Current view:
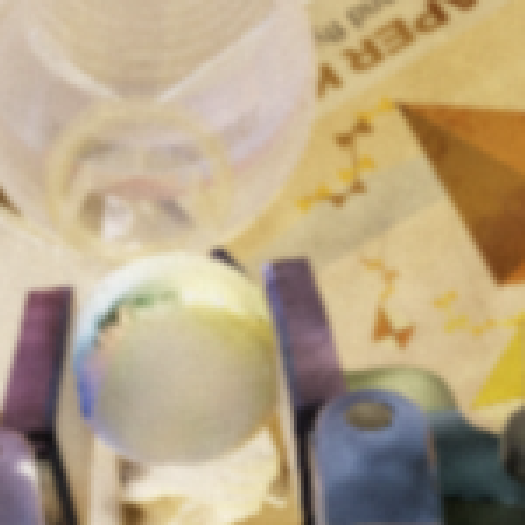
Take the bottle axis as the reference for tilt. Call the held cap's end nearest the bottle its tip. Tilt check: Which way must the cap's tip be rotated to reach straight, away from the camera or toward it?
The tip must be rotated 11° toward the camera.

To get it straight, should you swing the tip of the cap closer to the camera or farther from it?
closer

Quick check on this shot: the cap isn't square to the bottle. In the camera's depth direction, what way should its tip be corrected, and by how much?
Toward the camera, 11°

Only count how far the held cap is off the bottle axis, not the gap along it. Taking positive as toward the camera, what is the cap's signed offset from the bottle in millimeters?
-6.6 mm

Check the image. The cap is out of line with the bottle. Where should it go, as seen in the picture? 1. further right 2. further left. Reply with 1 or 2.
2

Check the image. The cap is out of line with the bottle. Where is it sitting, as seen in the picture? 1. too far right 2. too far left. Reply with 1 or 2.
1

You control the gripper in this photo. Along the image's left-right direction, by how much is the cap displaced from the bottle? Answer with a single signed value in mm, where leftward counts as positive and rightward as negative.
-5.3 mm
